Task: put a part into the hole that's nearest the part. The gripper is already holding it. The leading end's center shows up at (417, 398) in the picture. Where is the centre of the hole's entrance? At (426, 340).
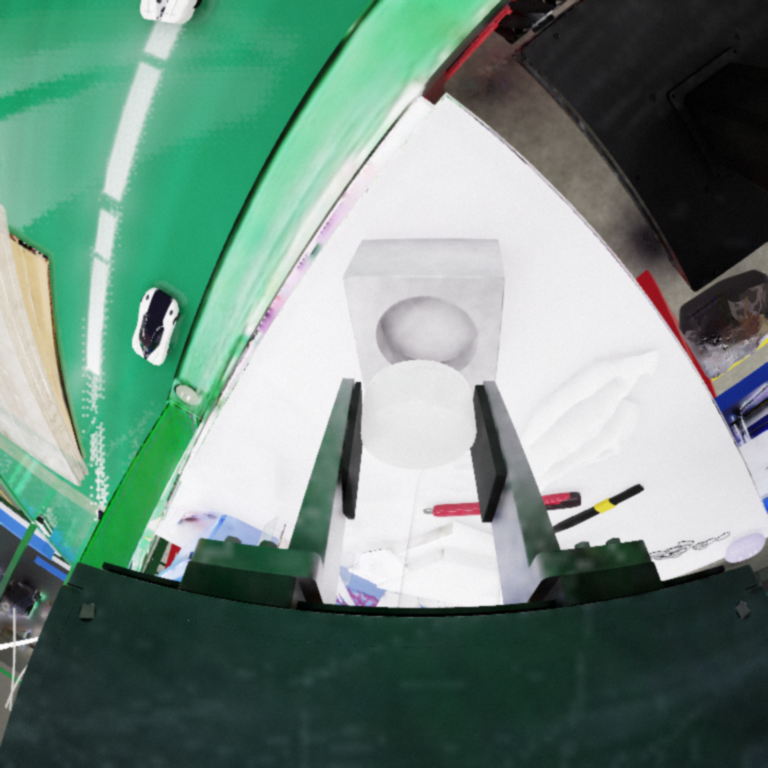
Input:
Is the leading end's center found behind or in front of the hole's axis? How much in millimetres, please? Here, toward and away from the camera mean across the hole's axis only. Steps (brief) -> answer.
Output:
Leading end at (417, 398), hole at (426, 340)
Gap along the axis ≈ 31.1 mm
Pushed straight in, it lands at (425, 344)
Its miss has a component of 4.5 px away from the viewer
Scale that way ≈ 1.89 px/mm
Offset = 4.5 / 1.89 = 2.4 mm
Final answer: behind, 2.4 mm

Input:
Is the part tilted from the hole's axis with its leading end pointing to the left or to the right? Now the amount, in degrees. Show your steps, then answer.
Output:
Leading end at (417, 398)
10 mm back along its center line: (418, 420)
If it were straight, that would be at (414, 419)
The difference has a component of 4.0 px to the right
At about 2.93 px/mm, that's 4.0 / 2.93 = 1.4 mm
Its tail end leans asin(1.4 / 10) = 8° that way, so its leading end points to the left
Final answer: left, 8°
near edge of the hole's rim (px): (433, 296)
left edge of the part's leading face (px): (364, 396)
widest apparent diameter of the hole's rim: 103 px
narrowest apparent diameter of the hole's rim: 81 px
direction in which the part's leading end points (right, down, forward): [0.03, -0.72, 0.69]
